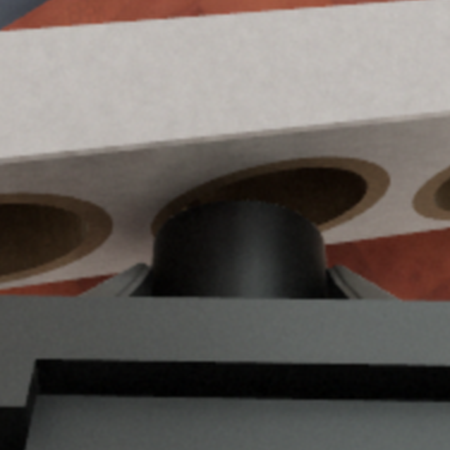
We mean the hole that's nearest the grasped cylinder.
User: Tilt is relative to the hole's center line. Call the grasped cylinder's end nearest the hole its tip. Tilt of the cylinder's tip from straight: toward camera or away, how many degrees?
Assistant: Away, 13°

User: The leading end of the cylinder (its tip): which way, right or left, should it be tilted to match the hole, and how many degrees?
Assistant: Left, 10°

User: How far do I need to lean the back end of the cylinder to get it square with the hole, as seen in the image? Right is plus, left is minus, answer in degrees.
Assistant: 10°

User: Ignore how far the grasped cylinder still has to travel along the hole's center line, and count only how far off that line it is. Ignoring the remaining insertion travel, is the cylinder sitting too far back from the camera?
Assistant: No.

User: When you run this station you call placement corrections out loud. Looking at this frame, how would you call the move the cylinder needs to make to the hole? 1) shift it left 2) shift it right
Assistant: 2

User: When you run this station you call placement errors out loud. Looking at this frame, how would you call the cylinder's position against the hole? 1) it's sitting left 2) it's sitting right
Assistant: 1

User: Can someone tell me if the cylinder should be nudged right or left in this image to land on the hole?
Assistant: It should be nudged right.
